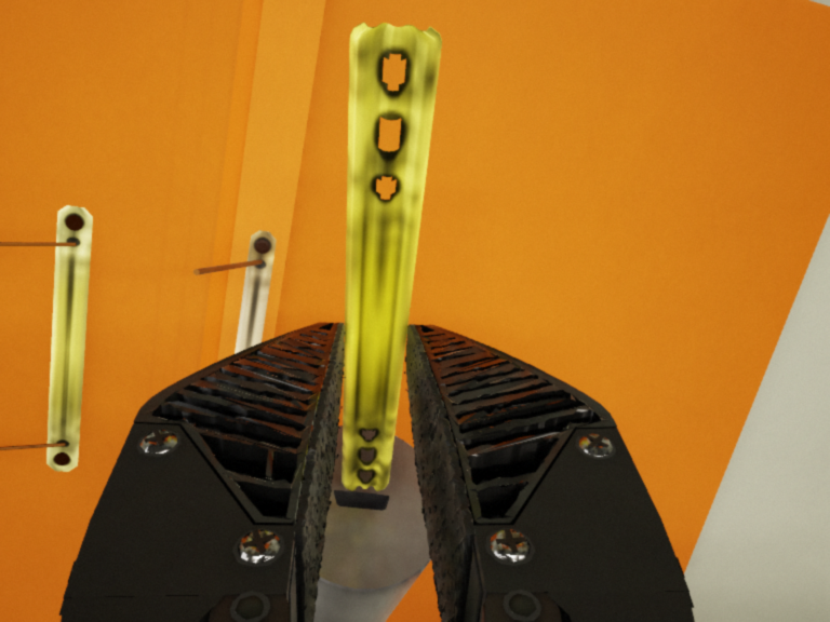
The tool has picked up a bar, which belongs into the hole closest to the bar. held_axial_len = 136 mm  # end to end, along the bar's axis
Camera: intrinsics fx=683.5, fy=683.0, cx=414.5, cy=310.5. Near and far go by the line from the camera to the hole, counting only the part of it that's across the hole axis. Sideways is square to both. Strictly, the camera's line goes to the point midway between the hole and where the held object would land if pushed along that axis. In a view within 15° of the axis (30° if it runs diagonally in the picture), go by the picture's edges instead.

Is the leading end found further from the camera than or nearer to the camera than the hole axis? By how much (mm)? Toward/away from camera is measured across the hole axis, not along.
2.0 mm further
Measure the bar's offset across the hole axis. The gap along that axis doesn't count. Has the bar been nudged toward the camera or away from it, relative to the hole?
Away from it
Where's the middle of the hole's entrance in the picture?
[361, 500]
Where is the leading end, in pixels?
[365, 488]
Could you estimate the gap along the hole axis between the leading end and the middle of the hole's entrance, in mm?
3.5
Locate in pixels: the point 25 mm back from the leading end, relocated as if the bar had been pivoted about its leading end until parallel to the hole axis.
[386, 443]
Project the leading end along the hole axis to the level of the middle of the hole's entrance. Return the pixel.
[362, 493]
